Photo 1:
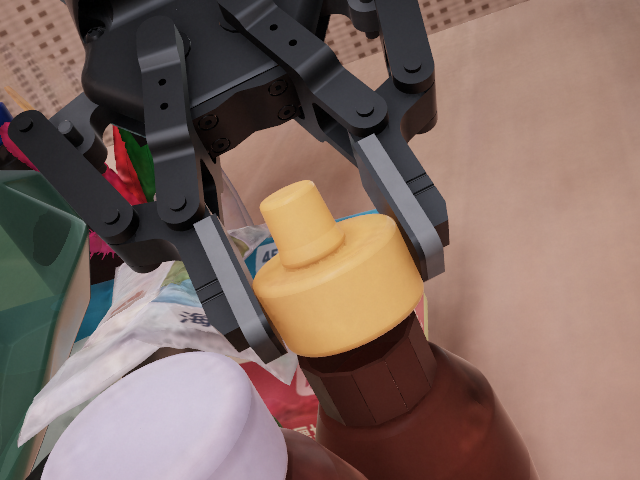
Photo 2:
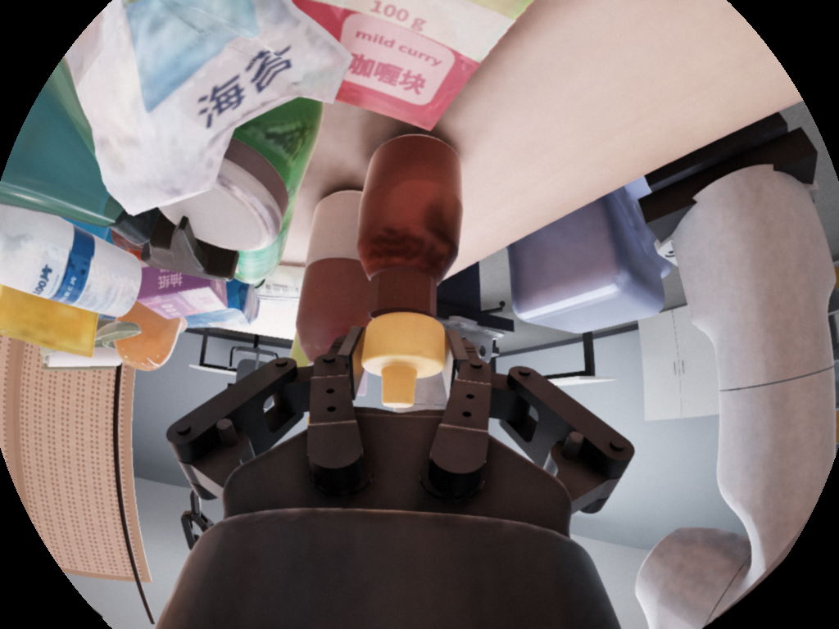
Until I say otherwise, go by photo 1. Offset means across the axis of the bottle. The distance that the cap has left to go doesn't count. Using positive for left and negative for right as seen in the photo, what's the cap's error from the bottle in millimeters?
-2 mm
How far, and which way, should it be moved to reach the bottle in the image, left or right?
2 mm left
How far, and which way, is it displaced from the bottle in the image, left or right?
2 mm right
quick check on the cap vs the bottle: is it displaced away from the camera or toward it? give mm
toward the camera, 3 mm
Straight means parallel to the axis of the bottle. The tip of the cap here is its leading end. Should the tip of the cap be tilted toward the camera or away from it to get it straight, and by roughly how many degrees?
Away from the camera, 12°
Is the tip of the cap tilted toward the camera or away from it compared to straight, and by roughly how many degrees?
Toward the camera, 12°
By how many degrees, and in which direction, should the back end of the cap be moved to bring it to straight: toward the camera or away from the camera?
12°, toward the camera
